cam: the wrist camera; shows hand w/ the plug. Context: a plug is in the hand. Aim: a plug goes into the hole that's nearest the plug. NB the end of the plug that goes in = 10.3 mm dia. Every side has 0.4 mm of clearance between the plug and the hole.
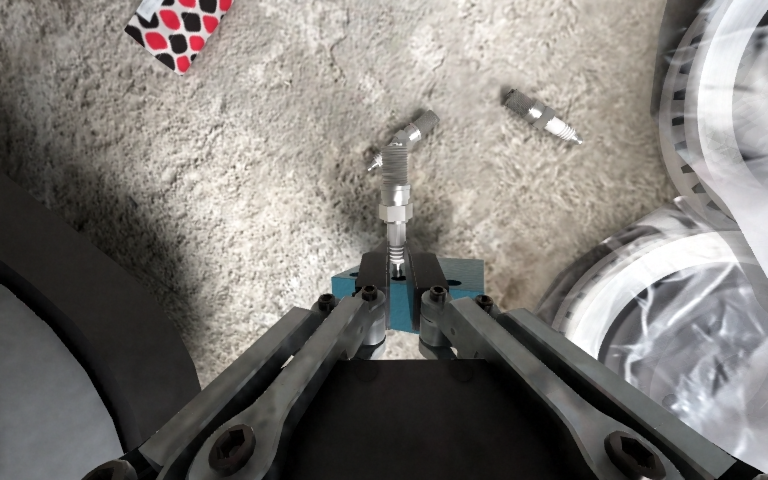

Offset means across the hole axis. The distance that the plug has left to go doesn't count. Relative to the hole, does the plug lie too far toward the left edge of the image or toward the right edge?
It lies too far toward the left edge.
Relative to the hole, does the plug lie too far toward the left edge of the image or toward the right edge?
It lies too far toward the left edge.
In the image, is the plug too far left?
Yes
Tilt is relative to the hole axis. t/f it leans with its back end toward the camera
true
